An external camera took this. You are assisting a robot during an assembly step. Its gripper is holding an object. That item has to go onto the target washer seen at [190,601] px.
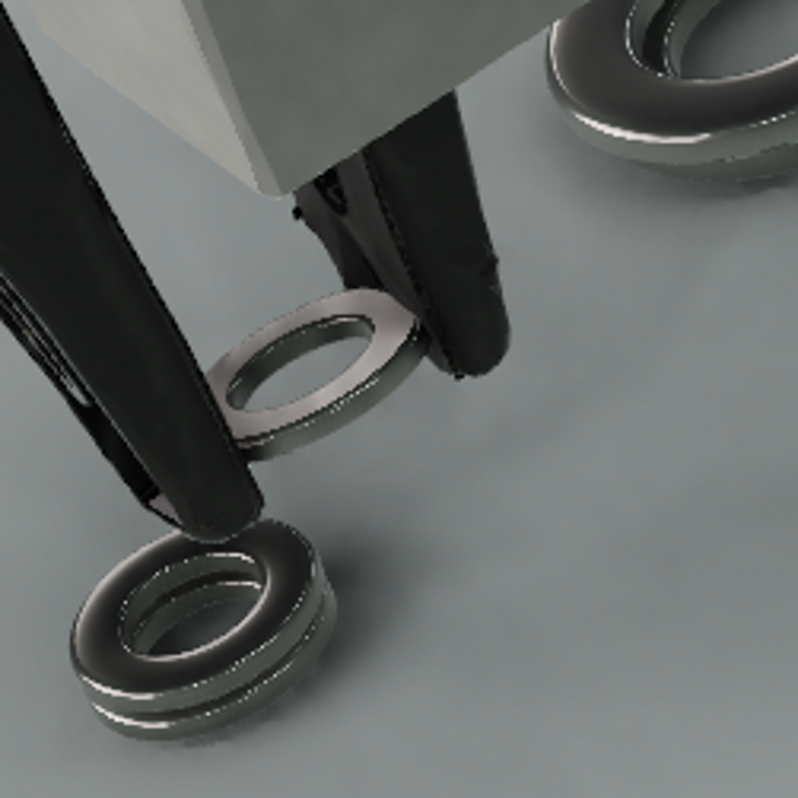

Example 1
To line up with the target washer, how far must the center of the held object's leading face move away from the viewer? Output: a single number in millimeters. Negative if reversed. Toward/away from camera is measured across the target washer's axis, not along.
+6

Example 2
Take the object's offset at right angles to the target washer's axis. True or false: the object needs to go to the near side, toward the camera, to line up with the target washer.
False

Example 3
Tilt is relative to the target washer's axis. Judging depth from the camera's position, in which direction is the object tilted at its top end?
Away from the camera's position

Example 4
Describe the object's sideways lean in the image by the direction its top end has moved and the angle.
Left, 2.5°

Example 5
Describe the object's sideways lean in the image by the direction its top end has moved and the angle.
Left, 2.5°
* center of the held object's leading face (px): [312, 384]
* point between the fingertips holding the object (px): [335, 430]
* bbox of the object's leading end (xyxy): [190, 304, 435, 466]
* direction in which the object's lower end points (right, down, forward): [0.47, 0.80, 0.38]
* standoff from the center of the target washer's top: 16 mm
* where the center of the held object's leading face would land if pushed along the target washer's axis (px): [395, 553]
